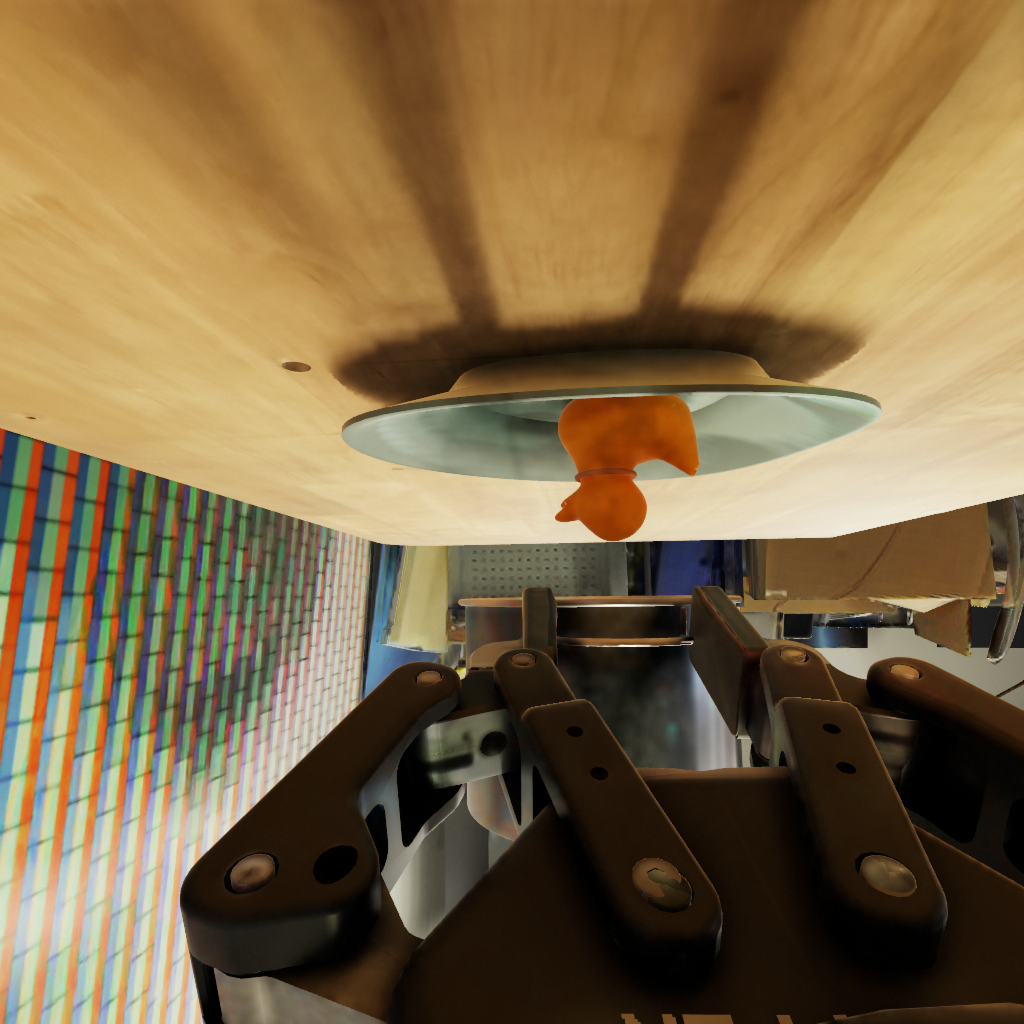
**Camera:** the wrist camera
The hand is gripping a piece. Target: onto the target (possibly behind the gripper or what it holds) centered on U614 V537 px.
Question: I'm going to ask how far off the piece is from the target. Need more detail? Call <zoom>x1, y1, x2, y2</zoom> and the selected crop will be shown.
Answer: <zoom>430, 360, 830, 760</zoom>
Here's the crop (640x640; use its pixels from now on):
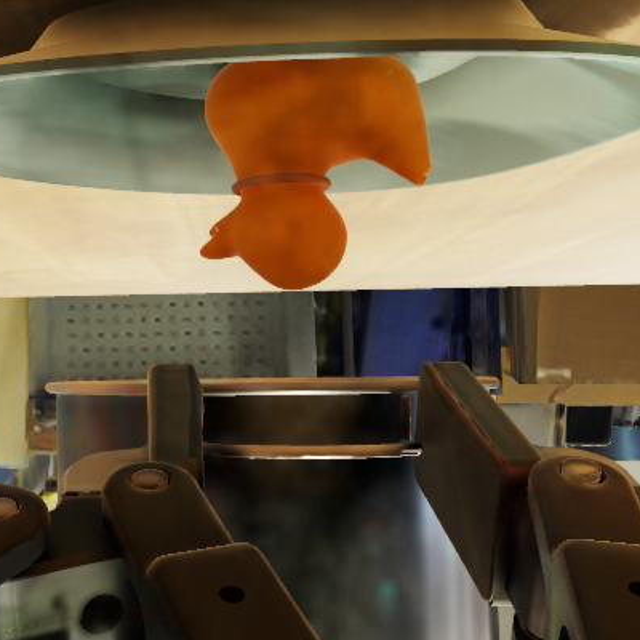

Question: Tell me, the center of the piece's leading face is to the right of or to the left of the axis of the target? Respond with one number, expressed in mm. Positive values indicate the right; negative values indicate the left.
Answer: -7.0

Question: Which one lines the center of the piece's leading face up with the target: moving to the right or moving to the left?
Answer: right

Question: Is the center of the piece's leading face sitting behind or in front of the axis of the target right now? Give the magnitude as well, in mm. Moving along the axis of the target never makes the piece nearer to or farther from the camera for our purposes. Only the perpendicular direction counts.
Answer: Can't tell exactly from this view: probably between 13.0 mm in front and 3.0 mm behind. A closer look or another angle would help.

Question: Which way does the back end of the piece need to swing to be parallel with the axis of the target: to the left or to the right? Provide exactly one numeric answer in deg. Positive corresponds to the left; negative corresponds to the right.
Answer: 0

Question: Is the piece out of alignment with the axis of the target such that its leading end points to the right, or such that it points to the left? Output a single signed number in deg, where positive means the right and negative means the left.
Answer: 0
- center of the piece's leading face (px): (265, 378)
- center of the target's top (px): (294, 284)
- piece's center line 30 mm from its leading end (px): (270, 520)
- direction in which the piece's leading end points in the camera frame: [-0.01, -0.99, 0.13]
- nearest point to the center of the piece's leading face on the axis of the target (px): (298, 378)
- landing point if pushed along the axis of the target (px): (262, 285)
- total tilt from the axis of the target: 0°
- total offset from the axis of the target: 7.0 mm
